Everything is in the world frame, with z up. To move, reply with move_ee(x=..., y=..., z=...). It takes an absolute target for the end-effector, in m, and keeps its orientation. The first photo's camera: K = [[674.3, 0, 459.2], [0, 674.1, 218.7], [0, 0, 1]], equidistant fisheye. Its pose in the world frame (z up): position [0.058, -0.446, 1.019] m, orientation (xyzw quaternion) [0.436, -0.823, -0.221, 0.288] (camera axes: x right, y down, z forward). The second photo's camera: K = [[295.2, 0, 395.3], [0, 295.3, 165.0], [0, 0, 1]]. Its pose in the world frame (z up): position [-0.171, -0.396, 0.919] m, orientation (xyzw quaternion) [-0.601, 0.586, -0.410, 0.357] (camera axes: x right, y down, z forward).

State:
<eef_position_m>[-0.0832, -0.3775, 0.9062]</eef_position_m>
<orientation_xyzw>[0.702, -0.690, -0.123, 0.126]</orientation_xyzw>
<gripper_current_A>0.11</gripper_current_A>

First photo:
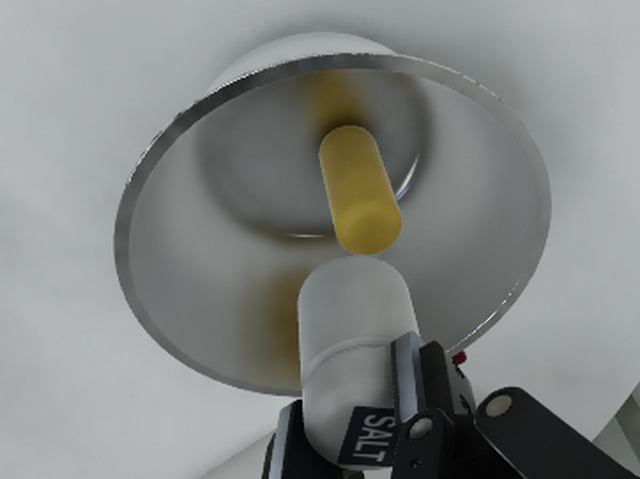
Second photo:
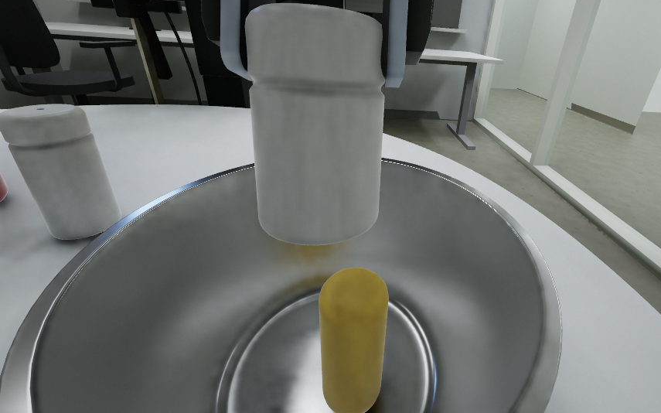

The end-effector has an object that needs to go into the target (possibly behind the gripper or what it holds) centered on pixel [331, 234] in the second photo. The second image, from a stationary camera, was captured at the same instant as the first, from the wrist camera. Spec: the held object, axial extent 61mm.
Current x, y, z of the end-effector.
[-0.0832, -0.3775, 0.9062]
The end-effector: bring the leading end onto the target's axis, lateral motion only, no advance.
move_ee(x=-0.0763, y=-0.3792, z=0.9062)
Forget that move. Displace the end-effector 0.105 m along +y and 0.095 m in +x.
move_ee(x=0.0118, y=-0.2725, z=0.9062)
